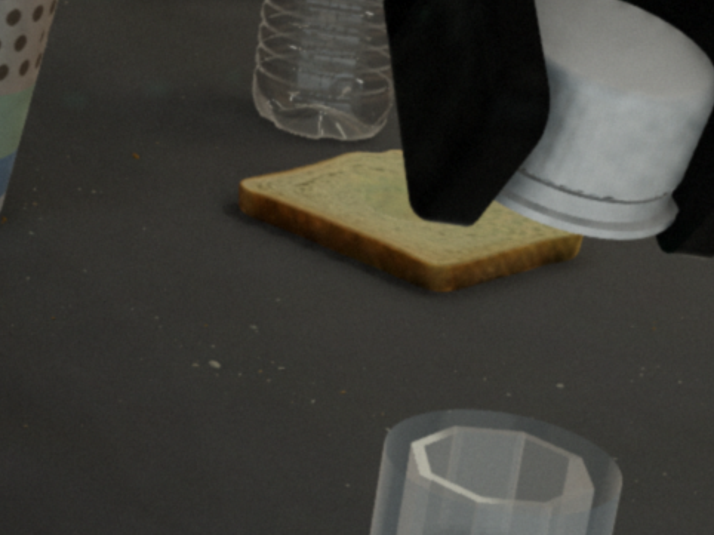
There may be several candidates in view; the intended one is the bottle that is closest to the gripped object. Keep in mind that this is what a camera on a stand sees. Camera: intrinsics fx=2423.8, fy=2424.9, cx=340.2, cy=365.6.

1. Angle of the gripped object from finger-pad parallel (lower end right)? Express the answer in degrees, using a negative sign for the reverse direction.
0
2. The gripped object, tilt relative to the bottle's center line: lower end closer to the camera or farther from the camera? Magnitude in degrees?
9 degrees farther
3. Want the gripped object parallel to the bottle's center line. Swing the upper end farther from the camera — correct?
yes
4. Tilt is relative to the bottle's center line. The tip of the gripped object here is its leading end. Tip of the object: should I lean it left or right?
Right.
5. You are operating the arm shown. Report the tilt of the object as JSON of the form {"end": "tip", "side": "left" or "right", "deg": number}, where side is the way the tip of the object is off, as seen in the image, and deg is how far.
{"end": "tip", "side": "left", "deg": 11}
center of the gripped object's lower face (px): [556, 172]
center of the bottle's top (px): [502, 465]
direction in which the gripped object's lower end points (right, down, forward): [-0.29, 0.80, 0.52]
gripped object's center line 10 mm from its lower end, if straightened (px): [571, 83]
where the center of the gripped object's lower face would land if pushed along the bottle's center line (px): [503, 466]
